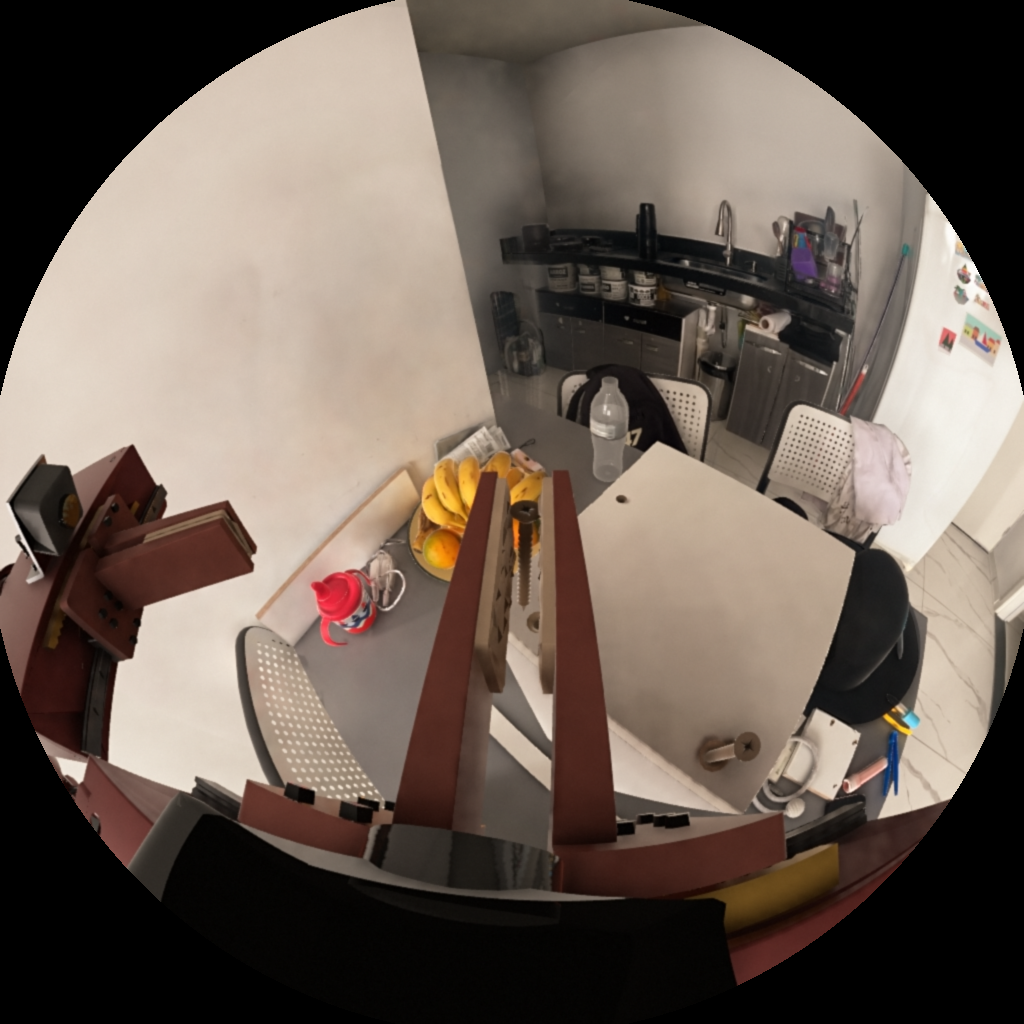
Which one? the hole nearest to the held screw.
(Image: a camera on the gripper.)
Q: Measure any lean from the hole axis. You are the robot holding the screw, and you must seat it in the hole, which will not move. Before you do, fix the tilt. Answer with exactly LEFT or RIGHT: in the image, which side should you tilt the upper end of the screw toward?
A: LEFT

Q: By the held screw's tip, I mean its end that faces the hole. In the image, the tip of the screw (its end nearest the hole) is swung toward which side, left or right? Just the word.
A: left

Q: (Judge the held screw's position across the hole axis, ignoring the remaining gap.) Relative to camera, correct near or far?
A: Far

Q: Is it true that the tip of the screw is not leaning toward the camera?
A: No

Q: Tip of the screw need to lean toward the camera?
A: No

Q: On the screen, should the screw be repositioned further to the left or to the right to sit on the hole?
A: It should be repositioned further to the right.

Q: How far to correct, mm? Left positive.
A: -4 mm
